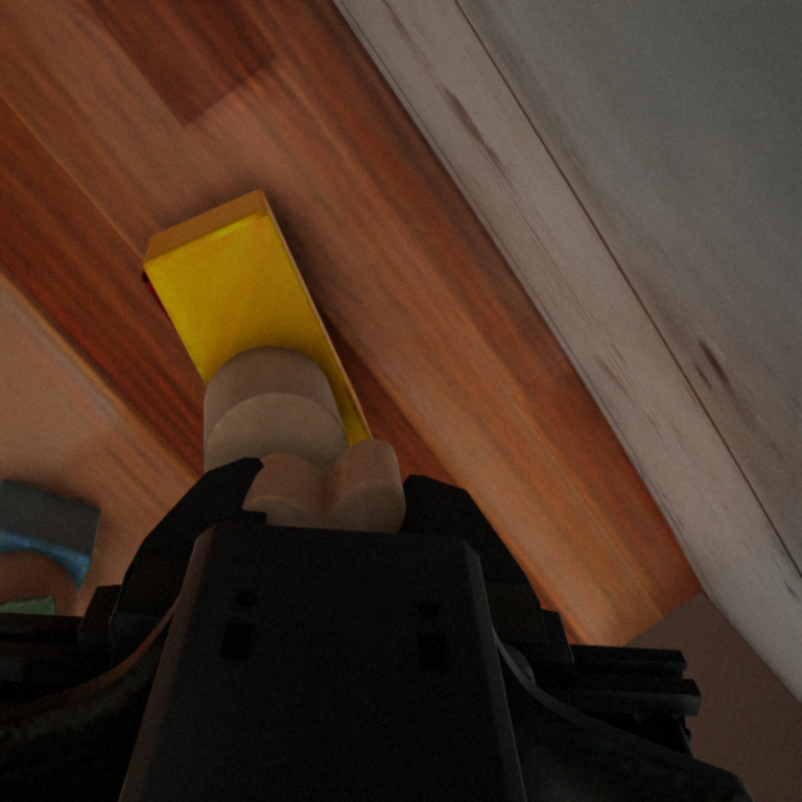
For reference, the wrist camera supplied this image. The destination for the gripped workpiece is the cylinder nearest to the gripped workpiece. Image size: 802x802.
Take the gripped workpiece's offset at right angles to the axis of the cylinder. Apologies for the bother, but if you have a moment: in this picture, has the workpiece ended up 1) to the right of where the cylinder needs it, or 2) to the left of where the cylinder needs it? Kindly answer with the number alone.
1
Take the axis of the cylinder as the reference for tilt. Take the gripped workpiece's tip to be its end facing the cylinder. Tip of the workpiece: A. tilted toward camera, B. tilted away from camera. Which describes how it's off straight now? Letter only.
B
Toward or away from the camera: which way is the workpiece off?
Away from the camera
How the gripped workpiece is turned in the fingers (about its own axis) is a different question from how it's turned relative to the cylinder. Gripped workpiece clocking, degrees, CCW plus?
+14°
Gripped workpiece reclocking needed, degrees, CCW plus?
-14°
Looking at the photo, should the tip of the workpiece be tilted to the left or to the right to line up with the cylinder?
To the left.
